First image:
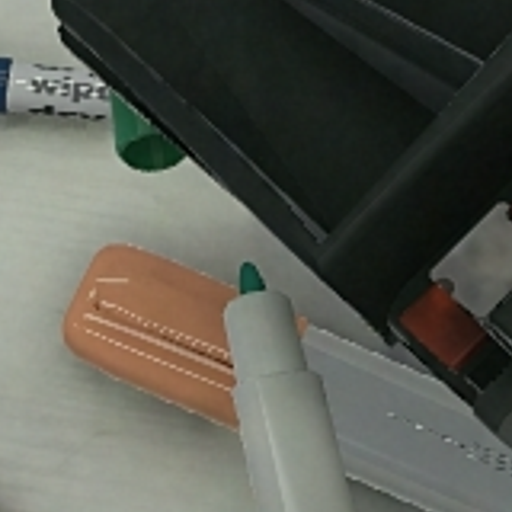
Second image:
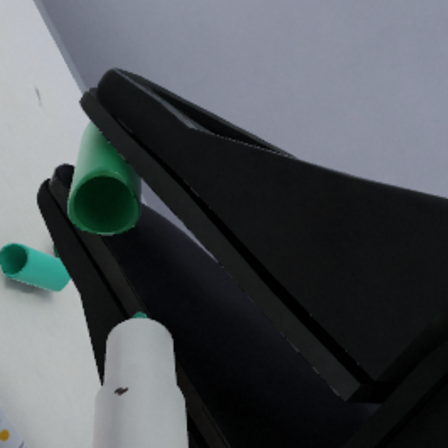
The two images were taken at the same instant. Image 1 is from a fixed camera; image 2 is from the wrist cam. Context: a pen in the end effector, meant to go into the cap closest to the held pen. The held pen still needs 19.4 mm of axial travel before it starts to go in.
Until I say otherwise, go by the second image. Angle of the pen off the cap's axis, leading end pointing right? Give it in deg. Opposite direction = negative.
-1
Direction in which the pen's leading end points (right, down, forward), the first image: [-0.14, -0.92, 0.37]
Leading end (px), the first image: [246, 261]
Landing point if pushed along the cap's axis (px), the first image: [228, 142]
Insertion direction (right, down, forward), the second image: [0.00, -0.53, 0.85]
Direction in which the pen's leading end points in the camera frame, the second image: [-0.01, -0.60, 0.80]
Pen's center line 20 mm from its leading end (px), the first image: [277, 397]
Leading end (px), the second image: [139, 314]
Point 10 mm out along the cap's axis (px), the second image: [101, 232]
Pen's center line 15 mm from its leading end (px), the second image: [139, 382]

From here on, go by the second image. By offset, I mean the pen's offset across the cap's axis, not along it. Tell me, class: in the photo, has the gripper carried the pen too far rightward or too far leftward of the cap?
It has carried it too far rightward.
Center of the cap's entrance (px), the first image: [155, 152]
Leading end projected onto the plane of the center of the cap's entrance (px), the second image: [140, 253]
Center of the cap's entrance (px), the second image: [104, 205]

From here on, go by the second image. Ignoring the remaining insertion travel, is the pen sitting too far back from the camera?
Yes.

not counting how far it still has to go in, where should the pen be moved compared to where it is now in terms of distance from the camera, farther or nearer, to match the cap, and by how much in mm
nearer, 8.5 mm

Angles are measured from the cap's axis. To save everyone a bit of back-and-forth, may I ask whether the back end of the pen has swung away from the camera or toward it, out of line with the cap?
Away

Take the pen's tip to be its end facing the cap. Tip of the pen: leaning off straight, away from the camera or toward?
Toward
